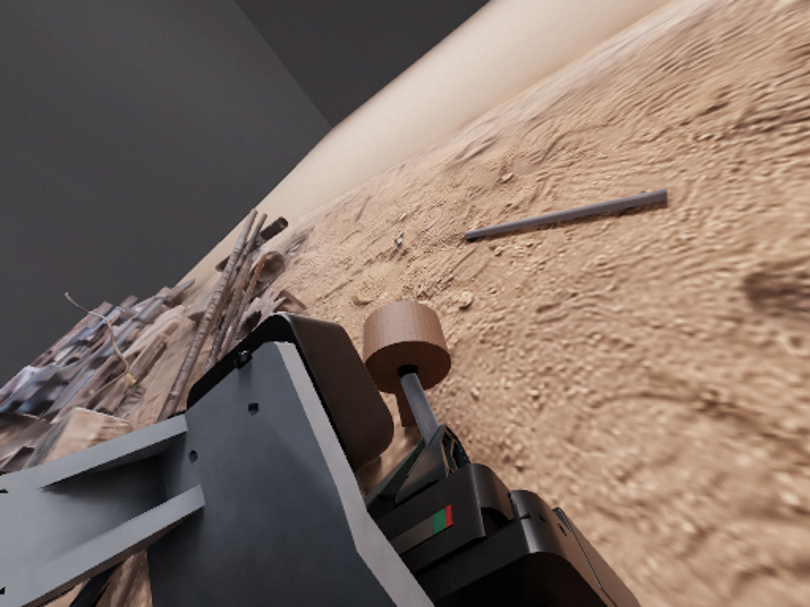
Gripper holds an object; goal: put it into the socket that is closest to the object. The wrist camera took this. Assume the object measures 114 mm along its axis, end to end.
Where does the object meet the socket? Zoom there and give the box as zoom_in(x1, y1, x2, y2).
zoom_in(330, 320, 490, 480)
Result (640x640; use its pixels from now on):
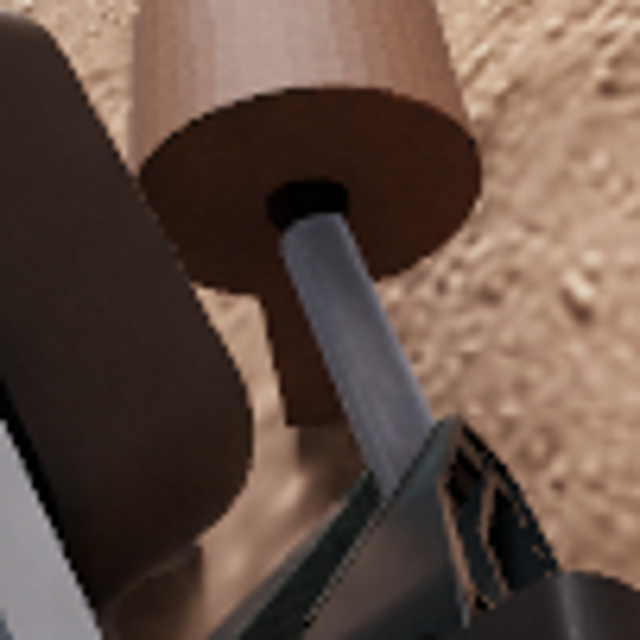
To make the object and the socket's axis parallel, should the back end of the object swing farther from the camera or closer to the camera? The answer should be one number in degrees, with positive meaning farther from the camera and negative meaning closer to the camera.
-3
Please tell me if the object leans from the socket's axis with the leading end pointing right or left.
Left
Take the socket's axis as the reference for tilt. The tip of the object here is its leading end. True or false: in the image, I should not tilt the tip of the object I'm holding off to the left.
True
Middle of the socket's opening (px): [308, 205]
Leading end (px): [312, 235]
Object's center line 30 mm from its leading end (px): [381, 395]
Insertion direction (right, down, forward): [-0.11, -0.65, 0.75]
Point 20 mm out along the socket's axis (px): [322, 306]
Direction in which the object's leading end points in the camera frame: [-0.35, -0.64, 0.69]
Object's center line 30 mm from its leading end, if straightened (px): [335, 403]
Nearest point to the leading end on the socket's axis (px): [312, 235]
